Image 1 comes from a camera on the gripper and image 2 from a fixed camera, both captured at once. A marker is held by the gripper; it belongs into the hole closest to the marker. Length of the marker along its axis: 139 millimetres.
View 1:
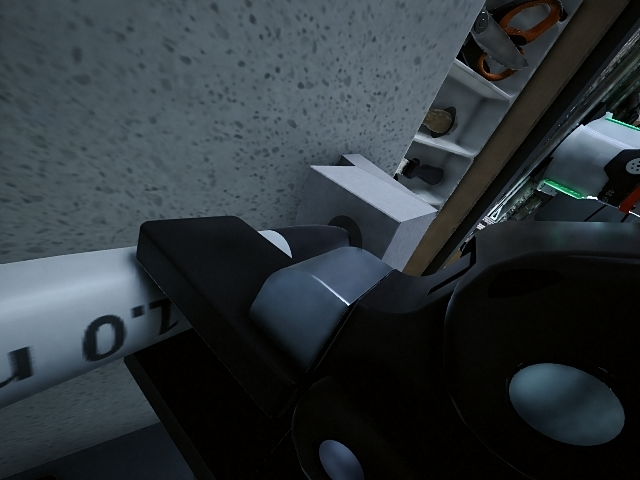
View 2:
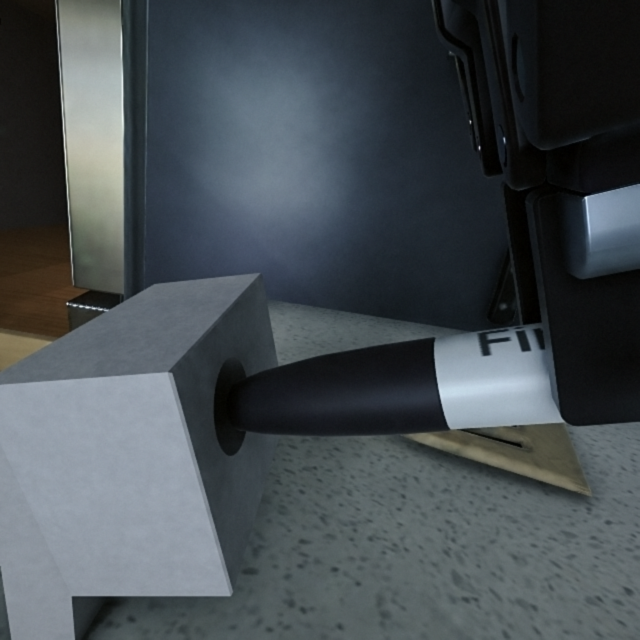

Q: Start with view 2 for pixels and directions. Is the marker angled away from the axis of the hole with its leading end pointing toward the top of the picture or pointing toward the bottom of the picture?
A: Down
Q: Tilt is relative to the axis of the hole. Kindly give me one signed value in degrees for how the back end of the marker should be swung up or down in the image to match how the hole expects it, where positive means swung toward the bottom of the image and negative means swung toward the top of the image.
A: +3°
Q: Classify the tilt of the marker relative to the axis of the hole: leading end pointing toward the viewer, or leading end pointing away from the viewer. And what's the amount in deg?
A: 14° away
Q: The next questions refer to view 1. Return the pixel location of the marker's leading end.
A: (339, 241)
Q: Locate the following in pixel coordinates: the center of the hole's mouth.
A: (342, 241)
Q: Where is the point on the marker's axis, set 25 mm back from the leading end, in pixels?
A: (312, 249)
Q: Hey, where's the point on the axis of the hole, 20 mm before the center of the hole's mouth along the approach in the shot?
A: (314, 249)
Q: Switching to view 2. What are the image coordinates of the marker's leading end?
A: (240, 405)
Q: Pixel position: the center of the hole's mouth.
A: (233, 404)
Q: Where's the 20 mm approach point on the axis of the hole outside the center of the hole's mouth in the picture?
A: (308, 399)
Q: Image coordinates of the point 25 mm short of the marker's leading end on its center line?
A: (329, 394)
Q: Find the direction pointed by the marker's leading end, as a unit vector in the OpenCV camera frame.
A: [-0.92, 0.17, 0.35]
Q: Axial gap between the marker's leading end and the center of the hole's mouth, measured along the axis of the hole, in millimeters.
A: 2 mm
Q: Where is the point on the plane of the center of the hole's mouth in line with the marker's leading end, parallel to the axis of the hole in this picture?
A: (233, 405)
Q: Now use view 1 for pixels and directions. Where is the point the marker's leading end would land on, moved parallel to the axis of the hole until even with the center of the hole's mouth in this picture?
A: (342, 240)
